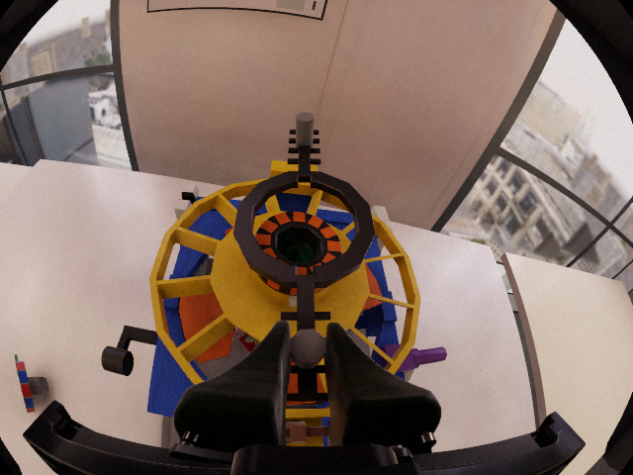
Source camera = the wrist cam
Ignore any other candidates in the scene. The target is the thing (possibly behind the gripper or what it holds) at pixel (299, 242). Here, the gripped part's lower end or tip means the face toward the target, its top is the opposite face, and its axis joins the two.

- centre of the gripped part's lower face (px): (304,225)
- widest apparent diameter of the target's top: 89 px
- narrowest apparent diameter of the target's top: 69 px
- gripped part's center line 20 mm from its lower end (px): (305,205)
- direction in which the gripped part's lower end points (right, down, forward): [-0.06, 0.55, 0.83]
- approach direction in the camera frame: [-0.21, 0.63, 0.74]
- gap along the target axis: 18.0 mm
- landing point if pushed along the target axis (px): (299,242)
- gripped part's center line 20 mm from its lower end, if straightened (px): (310,202)
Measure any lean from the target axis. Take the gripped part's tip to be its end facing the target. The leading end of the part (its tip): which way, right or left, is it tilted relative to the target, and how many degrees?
Right, 7.8°
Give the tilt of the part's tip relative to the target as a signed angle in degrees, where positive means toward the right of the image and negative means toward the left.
+7.8°
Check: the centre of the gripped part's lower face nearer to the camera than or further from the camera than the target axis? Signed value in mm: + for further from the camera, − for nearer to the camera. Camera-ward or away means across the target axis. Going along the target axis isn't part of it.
-0.2
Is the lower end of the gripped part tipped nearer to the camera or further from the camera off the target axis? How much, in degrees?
8.1° further
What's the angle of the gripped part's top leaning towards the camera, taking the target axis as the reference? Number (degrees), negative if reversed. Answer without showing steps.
8.1
